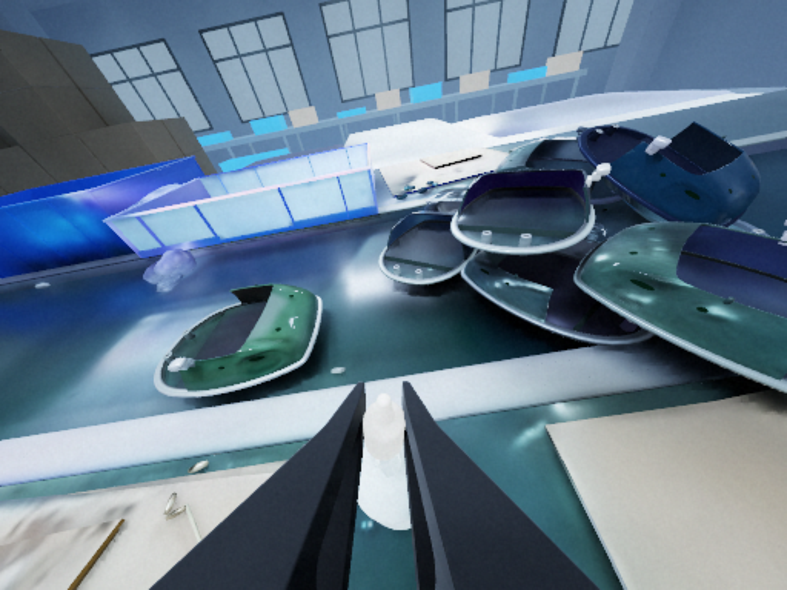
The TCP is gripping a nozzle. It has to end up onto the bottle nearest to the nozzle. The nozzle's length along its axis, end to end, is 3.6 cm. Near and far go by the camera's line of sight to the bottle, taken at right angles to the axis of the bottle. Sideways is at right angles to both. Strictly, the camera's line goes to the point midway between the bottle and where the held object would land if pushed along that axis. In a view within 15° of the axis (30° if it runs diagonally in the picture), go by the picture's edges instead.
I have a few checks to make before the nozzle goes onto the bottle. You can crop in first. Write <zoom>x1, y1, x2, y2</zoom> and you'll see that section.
<zoom>320, 370, 480, 530</zoom>
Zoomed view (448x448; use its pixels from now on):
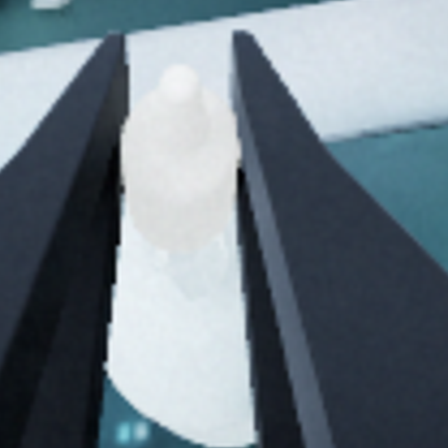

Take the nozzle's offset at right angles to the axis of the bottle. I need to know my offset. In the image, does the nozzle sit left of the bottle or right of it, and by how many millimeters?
Right of it, 3.7 mm

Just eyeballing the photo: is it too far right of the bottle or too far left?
It's too far right.

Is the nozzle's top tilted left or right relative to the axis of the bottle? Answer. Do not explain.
right

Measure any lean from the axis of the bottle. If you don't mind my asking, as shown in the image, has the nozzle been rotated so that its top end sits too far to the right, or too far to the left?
Its top end sits 8° too far to the right.
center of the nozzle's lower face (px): [181, 187]
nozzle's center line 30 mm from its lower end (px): [174, 99]
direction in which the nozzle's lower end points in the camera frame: [0.00, 0.76, 0.65]
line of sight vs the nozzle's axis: 18°
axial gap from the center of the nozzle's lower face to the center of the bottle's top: 17.8 mm
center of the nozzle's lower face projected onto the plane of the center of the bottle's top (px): [199, 223]
